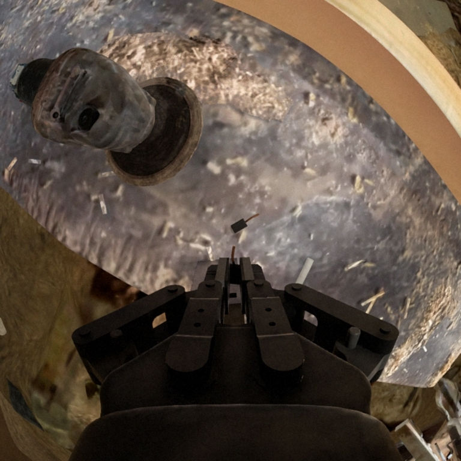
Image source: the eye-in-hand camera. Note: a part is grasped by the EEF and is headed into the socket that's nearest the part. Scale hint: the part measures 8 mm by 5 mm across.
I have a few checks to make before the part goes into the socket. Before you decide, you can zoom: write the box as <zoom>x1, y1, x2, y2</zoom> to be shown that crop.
<zoom>180, 220, 280, 320</zoom>
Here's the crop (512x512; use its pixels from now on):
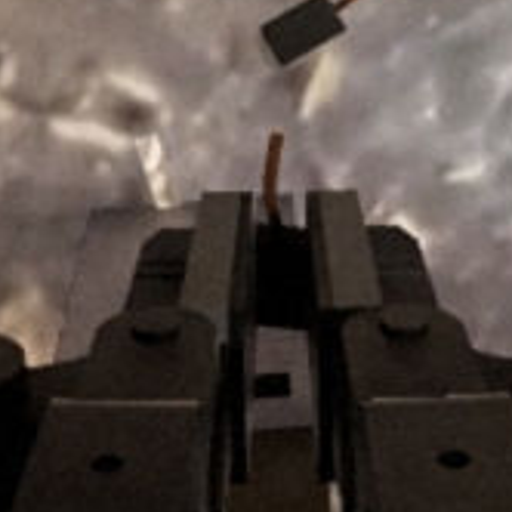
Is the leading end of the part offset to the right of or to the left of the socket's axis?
right
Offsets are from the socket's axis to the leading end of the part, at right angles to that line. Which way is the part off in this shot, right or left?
It's off to the right.
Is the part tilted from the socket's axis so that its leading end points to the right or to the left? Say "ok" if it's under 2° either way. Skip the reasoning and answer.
left
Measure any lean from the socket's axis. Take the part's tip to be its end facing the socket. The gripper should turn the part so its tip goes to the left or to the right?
So the tip goes to the right.
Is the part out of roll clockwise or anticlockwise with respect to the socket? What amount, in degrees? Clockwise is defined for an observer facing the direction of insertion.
clockwise, 15°
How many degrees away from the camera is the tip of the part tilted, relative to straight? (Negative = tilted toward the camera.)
8°
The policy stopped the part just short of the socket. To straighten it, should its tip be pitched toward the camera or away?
Its tip should be pitched toward the camera.
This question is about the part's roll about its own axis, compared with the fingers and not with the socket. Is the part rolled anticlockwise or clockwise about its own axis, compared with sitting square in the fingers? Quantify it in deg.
clockwise, 12°
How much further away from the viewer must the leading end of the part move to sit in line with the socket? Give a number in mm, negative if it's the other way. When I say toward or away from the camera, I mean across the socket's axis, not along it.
0.2
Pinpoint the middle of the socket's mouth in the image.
(256, 386)
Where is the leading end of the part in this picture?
(280, 318)
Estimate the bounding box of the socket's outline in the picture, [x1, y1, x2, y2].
[221, 371, 292, 402]
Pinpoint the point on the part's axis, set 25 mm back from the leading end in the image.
(278, 161)
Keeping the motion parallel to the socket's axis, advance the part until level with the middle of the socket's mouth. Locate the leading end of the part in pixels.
(286, 384)
